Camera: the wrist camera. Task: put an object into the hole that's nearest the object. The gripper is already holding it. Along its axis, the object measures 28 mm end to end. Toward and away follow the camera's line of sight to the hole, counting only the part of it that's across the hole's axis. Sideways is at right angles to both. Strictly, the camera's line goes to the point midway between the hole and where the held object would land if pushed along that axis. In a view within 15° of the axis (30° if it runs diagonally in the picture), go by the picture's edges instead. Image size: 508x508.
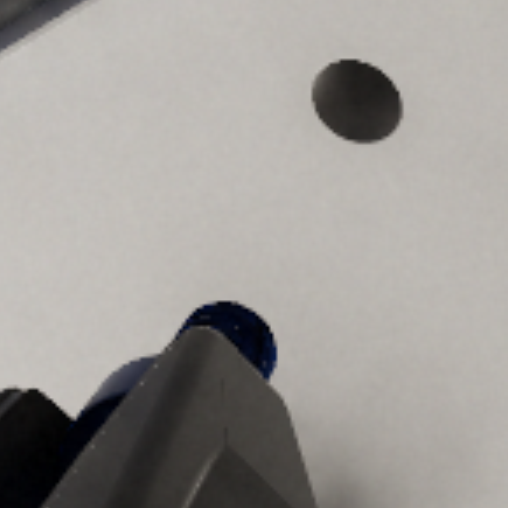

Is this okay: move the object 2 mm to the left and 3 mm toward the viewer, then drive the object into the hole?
No. Swing the object's tail end 22° away from the viewer, pivoting on its leading end. Then make that move, and guide it straight in.
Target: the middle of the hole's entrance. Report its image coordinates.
(356,102)
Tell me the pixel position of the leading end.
(227,348)
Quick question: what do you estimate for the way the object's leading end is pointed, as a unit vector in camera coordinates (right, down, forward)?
[0.25, -0.07, 0.96]
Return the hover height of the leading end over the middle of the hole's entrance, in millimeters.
36 mm
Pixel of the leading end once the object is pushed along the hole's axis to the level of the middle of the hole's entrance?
(358,132)
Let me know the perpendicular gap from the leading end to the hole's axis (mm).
3 mm
